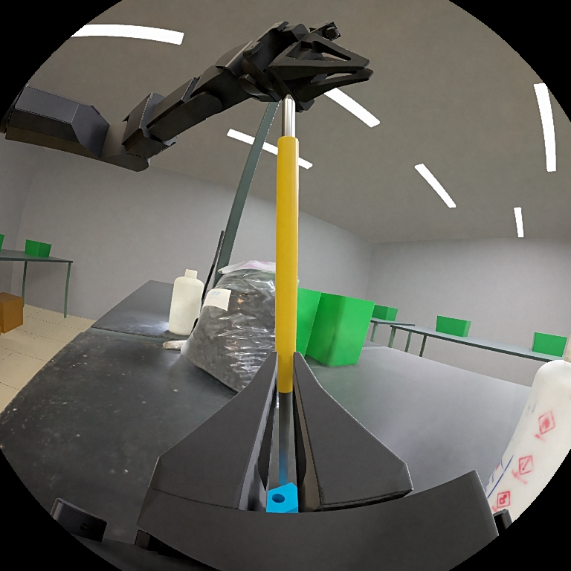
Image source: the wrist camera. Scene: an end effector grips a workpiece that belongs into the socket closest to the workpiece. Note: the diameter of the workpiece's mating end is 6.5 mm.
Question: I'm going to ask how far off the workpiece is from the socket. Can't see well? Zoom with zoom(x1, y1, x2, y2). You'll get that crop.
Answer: zoom(230, 420, 330, 520)
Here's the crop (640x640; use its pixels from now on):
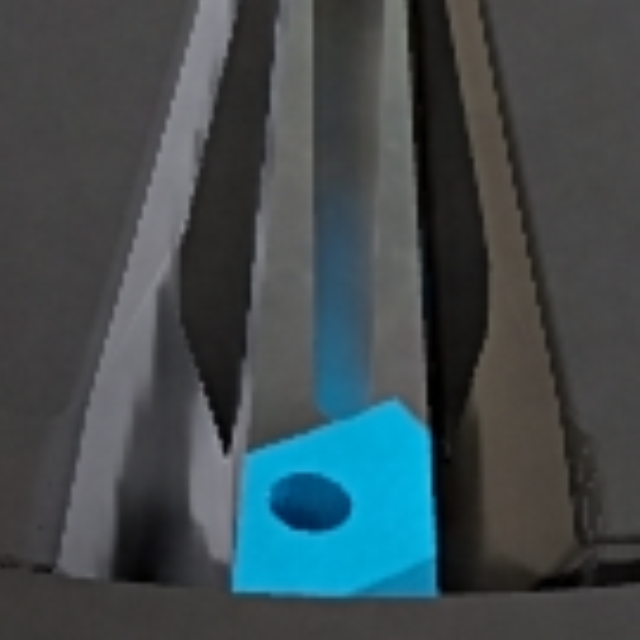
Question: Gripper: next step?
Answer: Swing the workpiece's top 8 degrees right and 10 degrees farther from the camera, pivoting on its leading end. Shift the workpiece 2 mm closer to the camera. Then push it straight in.
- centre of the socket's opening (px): (309, 502)
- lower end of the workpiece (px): (343, 401)
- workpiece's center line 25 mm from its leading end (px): (344, 286)
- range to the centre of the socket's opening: 20.7 cm
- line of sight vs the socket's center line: 38 degrees
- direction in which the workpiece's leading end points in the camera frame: [-0.01, 0.99, 0.13]
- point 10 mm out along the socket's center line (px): (323, 459)
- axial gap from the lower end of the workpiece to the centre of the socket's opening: 21 mm
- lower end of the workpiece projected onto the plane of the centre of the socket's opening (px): (314, 494)
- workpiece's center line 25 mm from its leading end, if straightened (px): (383, 265)
